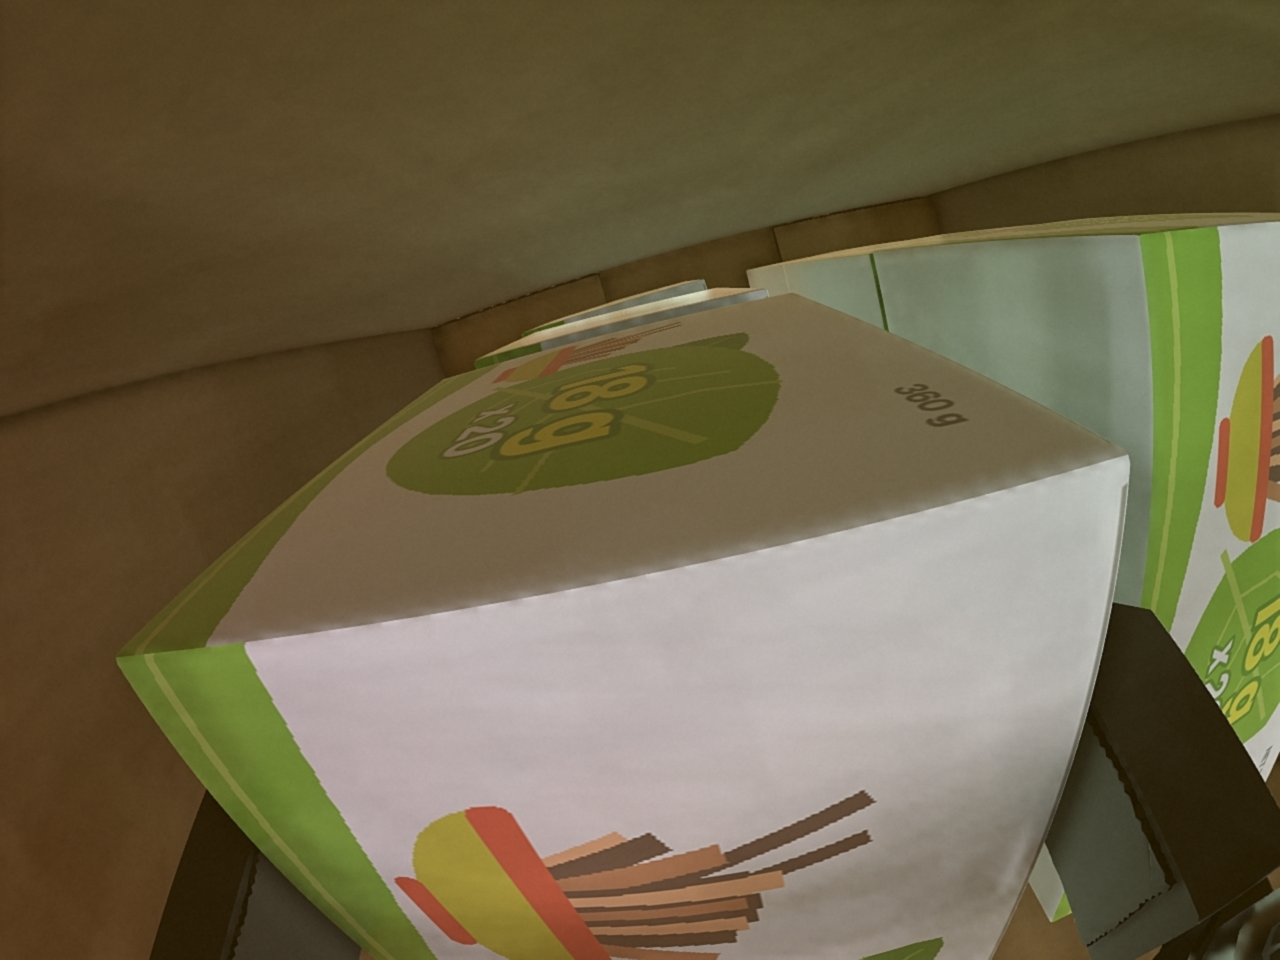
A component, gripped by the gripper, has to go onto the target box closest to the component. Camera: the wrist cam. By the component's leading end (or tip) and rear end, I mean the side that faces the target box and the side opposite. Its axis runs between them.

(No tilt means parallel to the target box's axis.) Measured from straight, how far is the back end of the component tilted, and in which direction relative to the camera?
4.1°, away from the camera

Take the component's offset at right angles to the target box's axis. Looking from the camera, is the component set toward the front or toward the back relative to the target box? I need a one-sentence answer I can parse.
It is set toward the back.

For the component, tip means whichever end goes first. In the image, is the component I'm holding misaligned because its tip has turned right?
Yes

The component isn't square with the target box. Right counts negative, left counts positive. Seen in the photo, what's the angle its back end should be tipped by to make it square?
-2.0°
